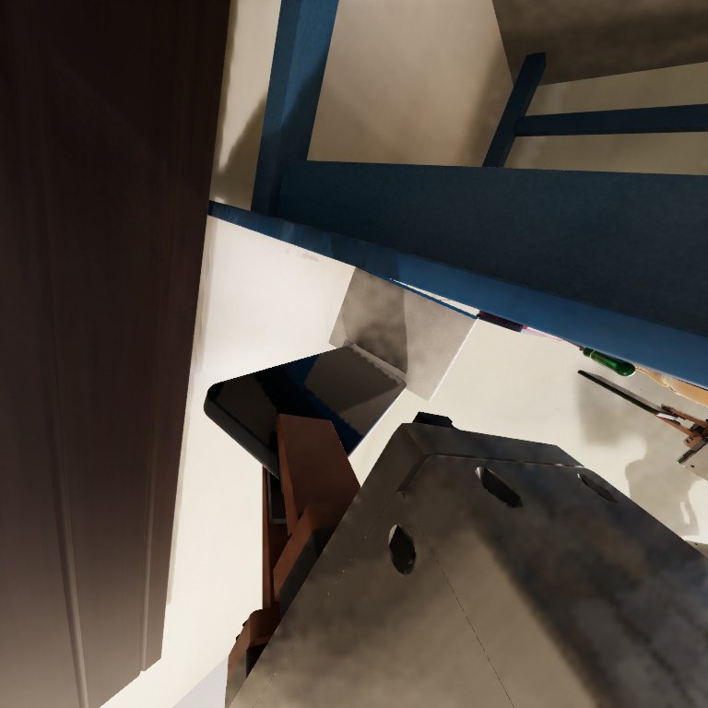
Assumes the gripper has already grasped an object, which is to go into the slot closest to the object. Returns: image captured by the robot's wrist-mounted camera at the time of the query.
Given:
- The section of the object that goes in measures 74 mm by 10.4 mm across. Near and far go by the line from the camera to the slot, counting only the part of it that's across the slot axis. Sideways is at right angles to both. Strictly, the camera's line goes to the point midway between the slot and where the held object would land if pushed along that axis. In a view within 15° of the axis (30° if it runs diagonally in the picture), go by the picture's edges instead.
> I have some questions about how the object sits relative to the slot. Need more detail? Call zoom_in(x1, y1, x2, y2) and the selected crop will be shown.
zoom_in(210, 150, 540, 480)
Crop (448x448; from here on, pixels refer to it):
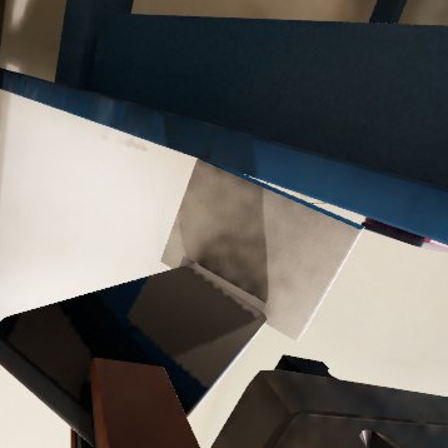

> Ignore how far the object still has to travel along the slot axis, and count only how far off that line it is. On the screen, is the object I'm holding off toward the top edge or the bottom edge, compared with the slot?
bottom

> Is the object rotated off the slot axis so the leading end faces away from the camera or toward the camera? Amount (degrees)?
Away, 4°

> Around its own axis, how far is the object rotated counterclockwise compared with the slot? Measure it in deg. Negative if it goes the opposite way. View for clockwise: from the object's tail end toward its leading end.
-3

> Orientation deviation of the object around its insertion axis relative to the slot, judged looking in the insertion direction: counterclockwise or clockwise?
clockwise

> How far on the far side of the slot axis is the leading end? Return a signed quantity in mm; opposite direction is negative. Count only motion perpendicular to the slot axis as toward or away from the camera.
-0.3
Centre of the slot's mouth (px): [220, 284]
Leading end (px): [224, 294]
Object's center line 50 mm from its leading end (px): [198, 310]
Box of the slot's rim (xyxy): [178, 255, 266, 315]
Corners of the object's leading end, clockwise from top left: [193, 267], [263, 311], [256, 323], [187, 279]
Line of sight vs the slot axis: 27°
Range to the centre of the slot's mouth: 26.9 cm
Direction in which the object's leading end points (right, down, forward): [0.40, -0.15, 0.90]
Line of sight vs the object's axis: 22°
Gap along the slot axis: 2.5 mm
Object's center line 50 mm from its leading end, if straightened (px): [192, 311]
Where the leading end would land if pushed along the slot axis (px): [225, 294]
